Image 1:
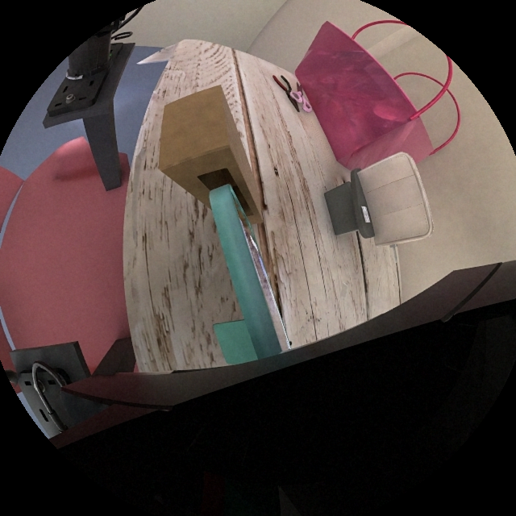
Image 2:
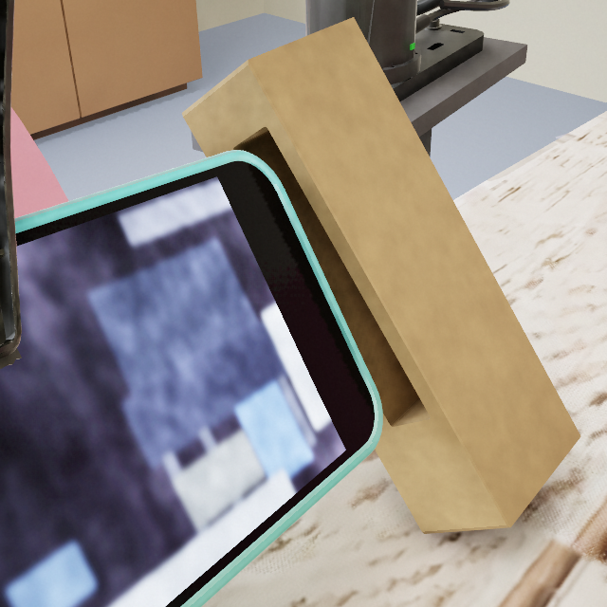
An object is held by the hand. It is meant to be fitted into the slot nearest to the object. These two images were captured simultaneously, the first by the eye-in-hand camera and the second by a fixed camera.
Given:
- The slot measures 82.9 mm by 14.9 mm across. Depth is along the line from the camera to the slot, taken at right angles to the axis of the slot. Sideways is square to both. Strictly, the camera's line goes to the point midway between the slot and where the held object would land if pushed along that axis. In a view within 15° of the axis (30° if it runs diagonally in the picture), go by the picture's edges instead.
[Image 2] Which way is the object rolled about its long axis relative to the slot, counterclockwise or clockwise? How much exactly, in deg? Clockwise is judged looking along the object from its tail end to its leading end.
1.7° clockwise
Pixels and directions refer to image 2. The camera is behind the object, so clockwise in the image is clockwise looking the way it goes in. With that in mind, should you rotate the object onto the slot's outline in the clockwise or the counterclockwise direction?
Rotate it in the counterclockwise direction.
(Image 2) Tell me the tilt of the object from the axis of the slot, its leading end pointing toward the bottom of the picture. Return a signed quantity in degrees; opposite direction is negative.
3.5
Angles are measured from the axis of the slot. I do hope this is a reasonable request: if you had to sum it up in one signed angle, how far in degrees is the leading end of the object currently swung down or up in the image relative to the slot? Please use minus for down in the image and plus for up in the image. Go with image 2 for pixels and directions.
-3.5°
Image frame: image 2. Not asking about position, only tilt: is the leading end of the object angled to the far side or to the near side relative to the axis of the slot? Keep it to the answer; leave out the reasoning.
Far side
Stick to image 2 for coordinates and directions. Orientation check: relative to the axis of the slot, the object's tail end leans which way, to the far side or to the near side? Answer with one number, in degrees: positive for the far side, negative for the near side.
-9.3
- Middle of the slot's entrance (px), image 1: (233,201)
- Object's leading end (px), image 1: (234,209)
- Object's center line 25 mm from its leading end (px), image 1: (245,245)
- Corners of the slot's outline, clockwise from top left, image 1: (195,176), (226,167), (254,215), (237,218)
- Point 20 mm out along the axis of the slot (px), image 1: (238,230)
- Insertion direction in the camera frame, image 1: [-0.17, -0.98, 0.06]
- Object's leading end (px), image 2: (316,292)
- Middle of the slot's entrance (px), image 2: (331,283)
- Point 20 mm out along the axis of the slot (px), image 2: (280,319)
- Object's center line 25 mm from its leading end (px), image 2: (255,328)
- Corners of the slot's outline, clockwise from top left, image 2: (231,148), (265,125), (431,418), (390,427)
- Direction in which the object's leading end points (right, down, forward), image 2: [0.56, -0.33, 0.76]
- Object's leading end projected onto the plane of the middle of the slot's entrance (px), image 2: (330,283)
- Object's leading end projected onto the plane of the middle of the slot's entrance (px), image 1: (233,201)
